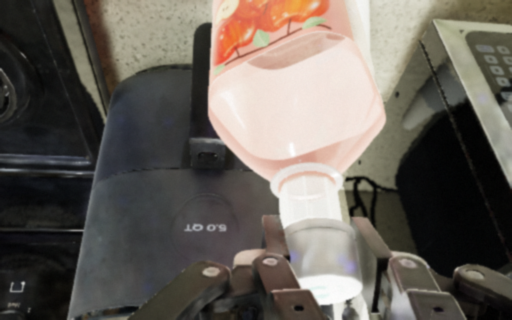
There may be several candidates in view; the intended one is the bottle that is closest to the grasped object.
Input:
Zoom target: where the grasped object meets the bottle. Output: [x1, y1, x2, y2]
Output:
[240, 170, 390, 320]
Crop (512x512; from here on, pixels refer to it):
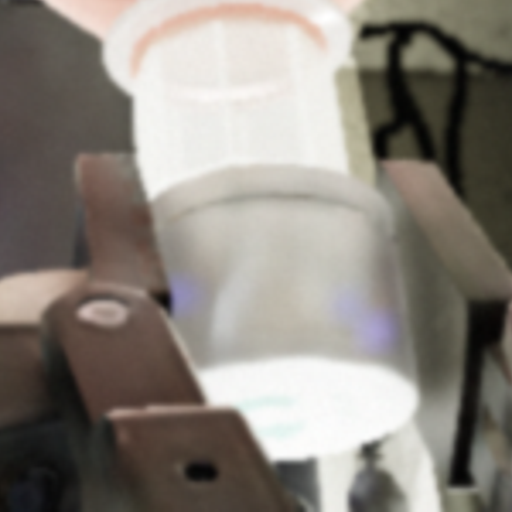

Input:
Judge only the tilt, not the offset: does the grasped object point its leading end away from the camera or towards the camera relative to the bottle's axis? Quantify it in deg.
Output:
4° away

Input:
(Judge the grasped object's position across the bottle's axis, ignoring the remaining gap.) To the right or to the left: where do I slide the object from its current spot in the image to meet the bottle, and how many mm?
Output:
To the left, 1.6 mm

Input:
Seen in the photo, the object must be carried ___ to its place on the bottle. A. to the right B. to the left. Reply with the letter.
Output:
B

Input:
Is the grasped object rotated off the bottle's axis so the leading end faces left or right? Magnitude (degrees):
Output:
0°

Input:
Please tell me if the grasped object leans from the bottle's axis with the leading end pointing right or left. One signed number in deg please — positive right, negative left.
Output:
0
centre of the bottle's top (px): [244, 205]
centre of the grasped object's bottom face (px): [260, 227]
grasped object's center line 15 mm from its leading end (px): [274, 345]
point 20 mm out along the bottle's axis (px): [264, 363]
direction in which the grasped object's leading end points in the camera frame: [-0.01, -0.77, 0.64]
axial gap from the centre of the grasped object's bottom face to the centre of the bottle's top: 4.3 mm
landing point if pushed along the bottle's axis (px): [256, 195]
